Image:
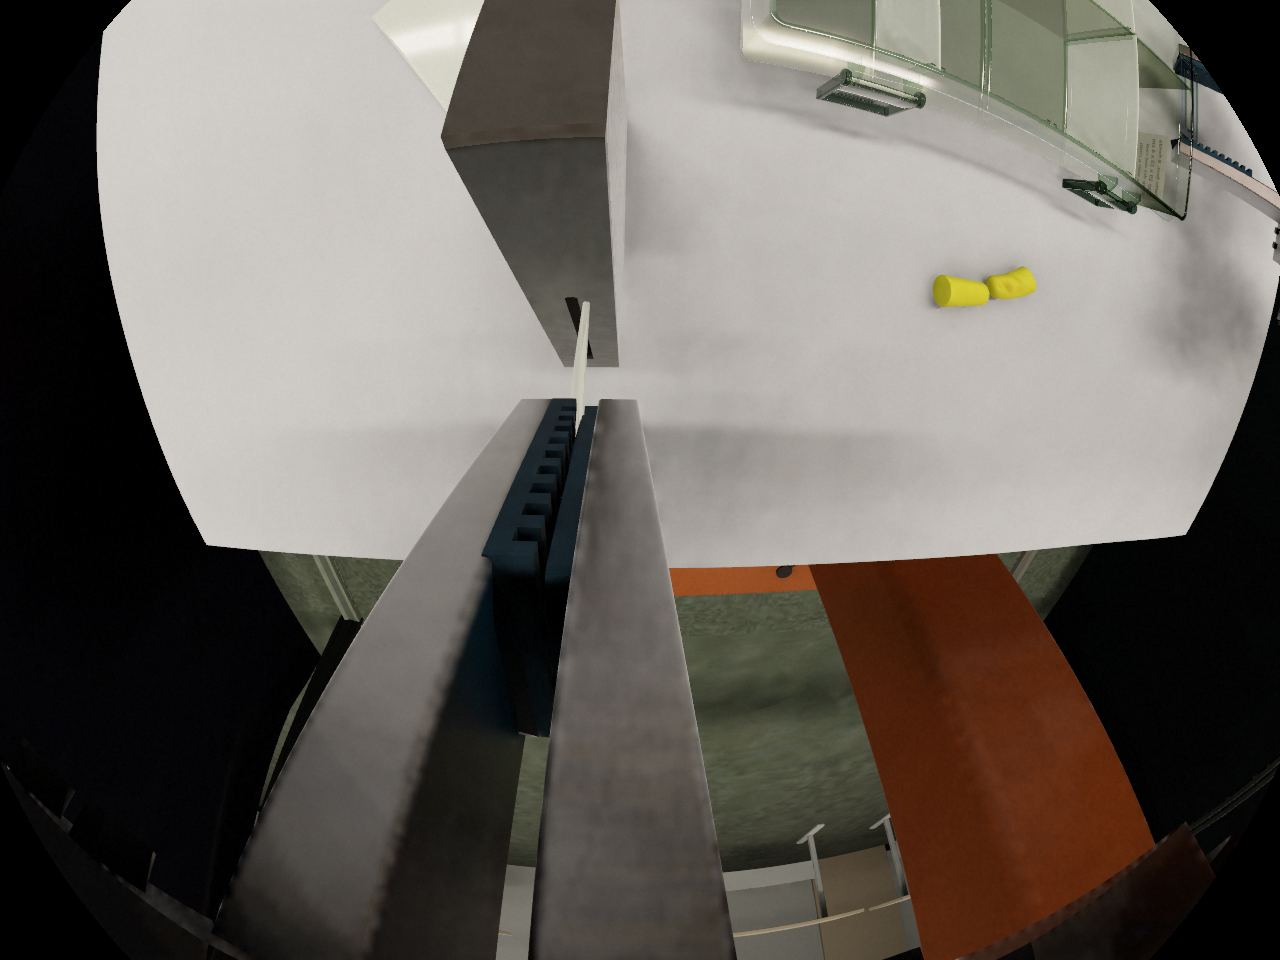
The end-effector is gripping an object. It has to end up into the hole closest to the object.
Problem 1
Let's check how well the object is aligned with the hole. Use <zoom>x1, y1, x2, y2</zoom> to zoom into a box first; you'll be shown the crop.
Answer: <zoom>500, 280, 690, 470</zoom>
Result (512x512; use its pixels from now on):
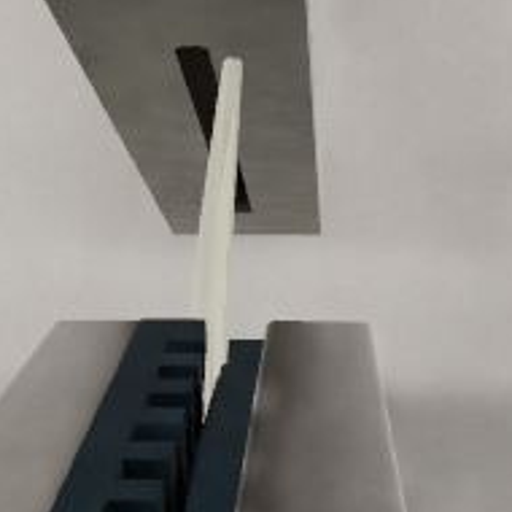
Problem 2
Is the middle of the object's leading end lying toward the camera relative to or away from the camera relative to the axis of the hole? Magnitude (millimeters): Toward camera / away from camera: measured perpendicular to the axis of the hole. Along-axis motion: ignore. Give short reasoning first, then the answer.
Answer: Leading end at [210, 196], hole at [220, 146]
Gap along the axis ≈ 5.1 mm
Pushed straight in, it lands at [213, 127]
Its miss has a component of 18.1 px toward the camera
Scale that way ≈ 4.09 px/mm
Offset = 18.1 / 4.09 = 4.4 mm
=> Toward, 4.4 mm
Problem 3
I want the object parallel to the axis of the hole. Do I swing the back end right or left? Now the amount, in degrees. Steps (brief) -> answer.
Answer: Leading end at [210, 196]
10 mm back along its center line: [203, 331]
If it were straight, that would be at [205, 336]
The difference has a component of 2.7 px left
At about 14.59 px/mm, that's 2.7 / 14.59 = 0.2 mm
Its back end leans asin(0.2 / 10) = 1° that way, so its leading end points right
=> Right, 1°
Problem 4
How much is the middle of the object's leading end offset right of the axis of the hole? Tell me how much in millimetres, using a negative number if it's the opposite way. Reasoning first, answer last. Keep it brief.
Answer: Leading end at [210, 196], hole at [220, 146]
Gap along the axis ≈ 5.1 mm
Pushed straight in, it lands at [213, 127]
Its miss has a component of 8.3 px left
Scale that way ≈ 13.79 px/mm
Offset = 8.3 / 13.79 = 0.6 mm
=> -0.6
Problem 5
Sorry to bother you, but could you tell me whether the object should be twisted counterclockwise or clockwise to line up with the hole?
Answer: Counterclockwise
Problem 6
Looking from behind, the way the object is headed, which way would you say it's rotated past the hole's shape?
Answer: Clockwise.
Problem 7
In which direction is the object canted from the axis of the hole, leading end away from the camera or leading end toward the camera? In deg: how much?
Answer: Away, 9°
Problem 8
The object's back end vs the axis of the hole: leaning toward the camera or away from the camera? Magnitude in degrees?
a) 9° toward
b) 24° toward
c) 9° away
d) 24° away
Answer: a
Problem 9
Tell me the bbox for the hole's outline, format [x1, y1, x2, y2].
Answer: [173, 46, 252, 213]
